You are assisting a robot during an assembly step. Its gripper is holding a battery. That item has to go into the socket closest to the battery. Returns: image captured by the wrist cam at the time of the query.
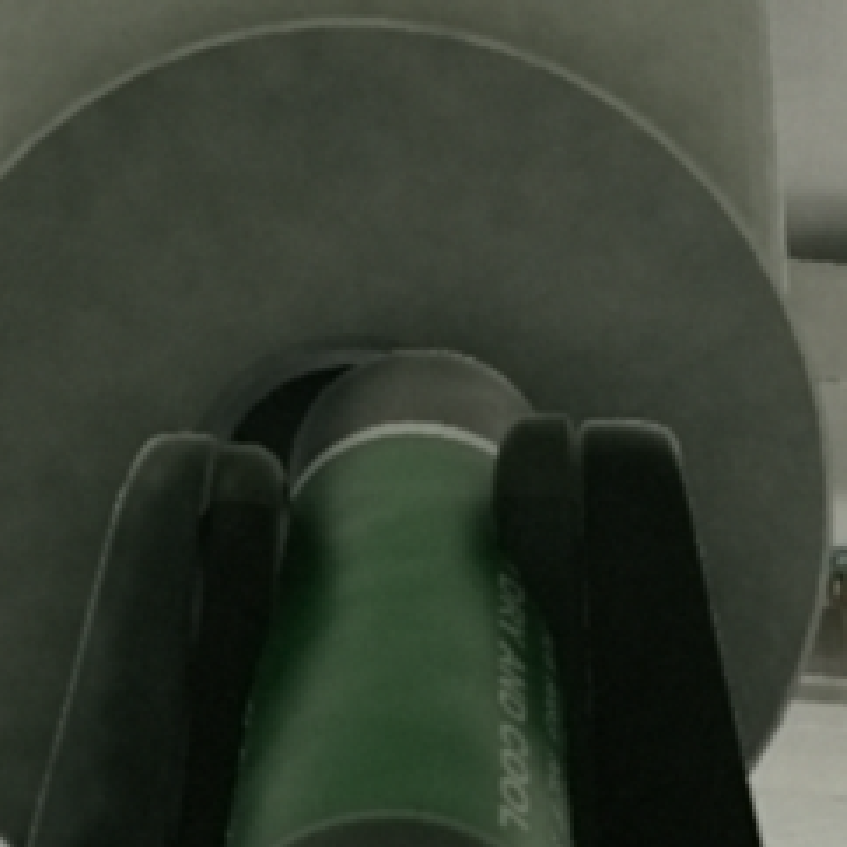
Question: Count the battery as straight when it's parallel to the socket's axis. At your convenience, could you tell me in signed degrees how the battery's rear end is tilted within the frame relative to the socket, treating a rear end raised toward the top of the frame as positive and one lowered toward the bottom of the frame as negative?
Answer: -23°
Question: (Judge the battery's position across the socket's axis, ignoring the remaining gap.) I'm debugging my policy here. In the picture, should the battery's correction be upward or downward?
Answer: Downward
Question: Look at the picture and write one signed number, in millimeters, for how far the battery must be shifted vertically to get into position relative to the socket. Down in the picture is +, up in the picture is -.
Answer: +1.8 mm
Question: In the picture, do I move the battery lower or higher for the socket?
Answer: Move it lower in the picture.
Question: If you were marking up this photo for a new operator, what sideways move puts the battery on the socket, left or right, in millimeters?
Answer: Left, 3.6 mm
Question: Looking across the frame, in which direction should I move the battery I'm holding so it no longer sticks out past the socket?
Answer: To the left.
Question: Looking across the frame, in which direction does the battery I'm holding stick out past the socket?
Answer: To the right.
